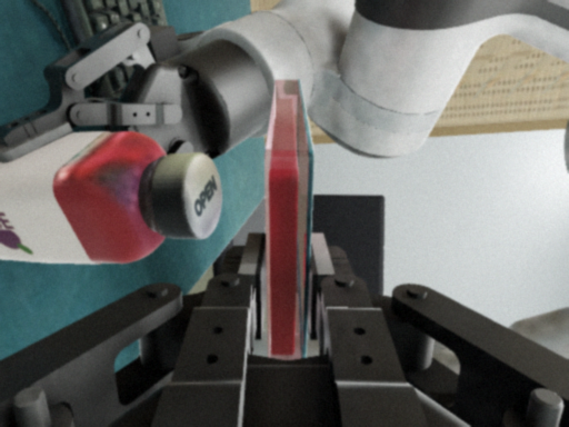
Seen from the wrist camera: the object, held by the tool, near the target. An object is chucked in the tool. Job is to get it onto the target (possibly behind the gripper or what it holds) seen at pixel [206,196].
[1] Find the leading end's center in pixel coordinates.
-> (272, 200)
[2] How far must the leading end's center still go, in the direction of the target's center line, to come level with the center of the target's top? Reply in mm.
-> 37.1 mm
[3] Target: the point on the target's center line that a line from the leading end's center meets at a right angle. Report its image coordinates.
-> (278, 196)
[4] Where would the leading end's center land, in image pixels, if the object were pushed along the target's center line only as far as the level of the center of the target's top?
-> (197, 199)
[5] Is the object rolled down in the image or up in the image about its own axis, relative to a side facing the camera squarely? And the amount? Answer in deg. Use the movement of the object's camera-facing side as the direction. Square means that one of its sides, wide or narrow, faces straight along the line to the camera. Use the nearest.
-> 24° down
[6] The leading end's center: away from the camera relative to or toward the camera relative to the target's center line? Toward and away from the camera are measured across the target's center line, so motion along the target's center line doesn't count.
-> Toward
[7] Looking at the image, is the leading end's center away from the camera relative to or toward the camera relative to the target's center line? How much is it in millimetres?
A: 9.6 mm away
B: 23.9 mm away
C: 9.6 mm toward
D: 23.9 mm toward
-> C
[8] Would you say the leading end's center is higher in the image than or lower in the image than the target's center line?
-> Lower
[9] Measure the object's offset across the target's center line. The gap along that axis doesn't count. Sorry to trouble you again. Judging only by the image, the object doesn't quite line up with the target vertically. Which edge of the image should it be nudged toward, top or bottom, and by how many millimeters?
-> Top, 1.7 mm
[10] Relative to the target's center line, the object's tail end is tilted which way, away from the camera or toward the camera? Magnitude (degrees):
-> 15° away
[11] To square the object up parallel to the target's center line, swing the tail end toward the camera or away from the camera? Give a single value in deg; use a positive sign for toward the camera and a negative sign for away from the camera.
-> +15
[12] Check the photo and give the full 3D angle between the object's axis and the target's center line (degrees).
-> 15
